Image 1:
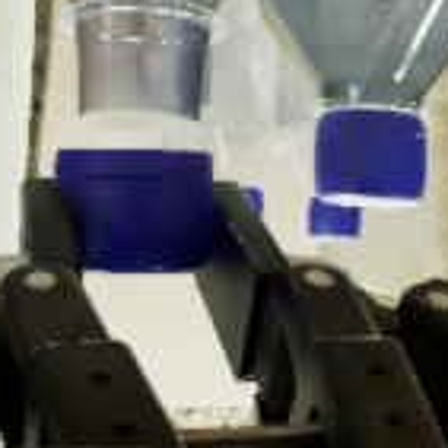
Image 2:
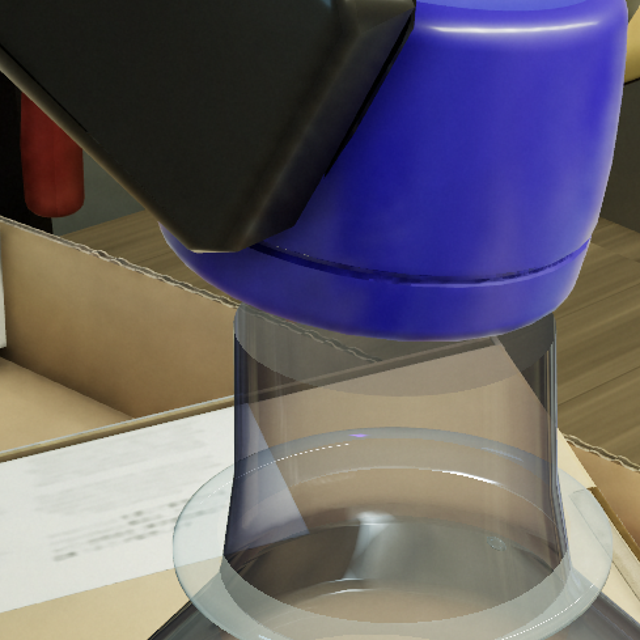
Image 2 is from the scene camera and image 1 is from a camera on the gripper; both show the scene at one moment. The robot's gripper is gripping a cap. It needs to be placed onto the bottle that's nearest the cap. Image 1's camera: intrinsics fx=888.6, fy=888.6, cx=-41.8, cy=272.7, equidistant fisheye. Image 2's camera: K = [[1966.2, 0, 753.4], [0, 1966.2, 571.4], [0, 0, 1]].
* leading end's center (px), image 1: (134, 149)
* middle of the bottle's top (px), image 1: (138, 121)
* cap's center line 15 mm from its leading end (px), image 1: (132, 230)
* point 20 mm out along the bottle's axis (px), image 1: (132, 228)
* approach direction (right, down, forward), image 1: [0.07, -1.00, -0.01]
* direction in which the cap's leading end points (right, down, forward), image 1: [0.00, -0.99, -0.13]
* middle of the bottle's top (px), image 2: (395, 319)
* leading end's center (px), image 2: (370, 246)
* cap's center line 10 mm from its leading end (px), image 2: (389, 112)
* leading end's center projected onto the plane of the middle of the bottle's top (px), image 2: (371, 318)
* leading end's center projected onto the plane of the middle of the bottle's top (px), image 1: (135, 120)
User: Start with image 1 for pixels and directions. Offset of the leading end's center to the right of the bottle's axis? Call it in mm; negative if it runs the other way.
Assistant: -0.5
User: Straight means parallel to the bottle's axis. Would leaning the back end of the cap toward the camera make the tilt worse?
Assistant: No
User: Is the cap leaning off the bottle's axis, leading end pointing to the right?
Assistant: no
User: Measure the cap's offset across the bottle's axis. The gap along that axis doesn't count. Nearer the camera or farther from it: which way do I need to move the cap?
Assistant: Farther from it.
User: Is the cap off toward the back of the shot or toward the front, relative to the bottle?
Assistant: Toward the front
